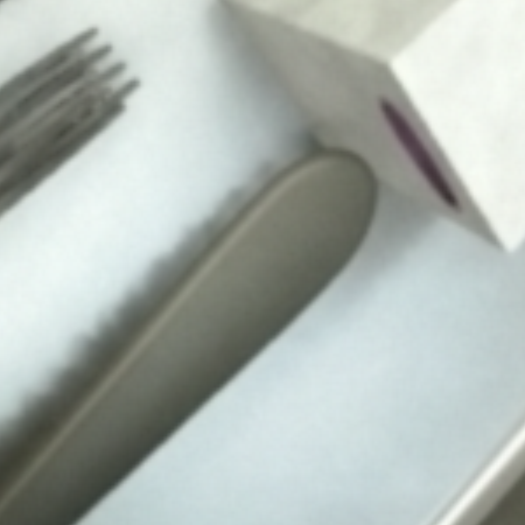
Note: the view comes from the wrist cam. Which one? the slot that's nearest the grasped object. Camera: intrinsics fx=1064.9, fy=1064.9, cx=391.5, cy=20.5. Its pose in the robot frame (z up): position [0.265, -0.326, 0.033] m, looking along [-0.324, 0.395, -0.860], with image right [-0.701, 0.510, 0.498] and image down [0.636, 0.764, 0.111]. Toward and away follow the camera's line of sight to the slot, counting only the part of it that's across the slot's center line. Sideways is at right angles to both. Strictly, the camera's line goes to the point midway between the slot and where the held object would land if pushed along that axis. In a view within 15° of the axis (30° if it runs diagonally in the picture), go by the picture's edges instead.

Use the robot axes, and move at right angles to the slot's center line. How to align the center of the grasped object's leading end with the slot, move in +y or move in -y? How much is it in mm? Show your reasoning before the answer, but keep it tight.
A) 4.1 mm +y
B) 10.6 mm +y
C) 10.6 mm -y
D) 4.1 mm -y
Move down in the image ≈ 4.5 mm, along [0.00, 0.86, 0.51]
Move away from the camera ≈ 0.4 mm, along [0.00, 0.51, -0.86]
y: 4.5 × 0.86 + 0.4 × 0.51 = 4.1 mm
=> A

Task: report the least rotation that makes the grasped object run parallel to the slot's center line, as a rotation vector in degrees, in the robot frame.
[0, 0, -1]

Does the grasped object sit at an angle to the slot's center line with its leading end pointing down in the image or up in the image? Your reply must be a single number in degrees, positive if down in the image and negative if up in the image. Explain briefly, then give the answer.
Leading end at (367, 163)
50 mm back along its center line: (103, 426)
If it were straight, that would be at (98, 421)
The difference has a component of 6.7 px down in the image
At about 7.61 px/mm, that's 6.7 / 7.61 = 0.9 mm
Its rear end leans asin(0.9 / 50) = 1° that way, so its leading end points up in the image
=> -1

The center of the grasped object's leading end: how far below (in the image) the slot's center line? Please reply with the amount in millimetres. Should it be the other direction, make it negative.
-4.5

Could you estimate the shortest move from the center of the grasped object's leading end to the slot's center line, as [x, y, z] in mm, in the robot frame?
[0.0, 4.1, 1.9]

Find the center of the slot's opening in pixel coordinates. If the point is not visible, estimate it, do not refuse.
(419, 155)

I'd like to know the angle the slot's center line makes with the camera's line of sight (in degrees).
75°

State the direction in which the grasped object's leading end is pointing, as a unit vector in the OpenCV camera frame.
[0.69, -0.65, 0.31]

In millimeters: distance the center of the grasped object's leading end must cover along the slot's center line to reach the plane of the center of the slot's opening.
6.6 mm

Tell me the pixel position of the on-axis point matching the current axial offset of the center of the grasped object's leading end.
(388, 186)

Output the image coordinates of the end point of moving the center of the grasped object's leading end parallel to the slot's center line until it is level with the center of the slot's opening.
(399, 133)
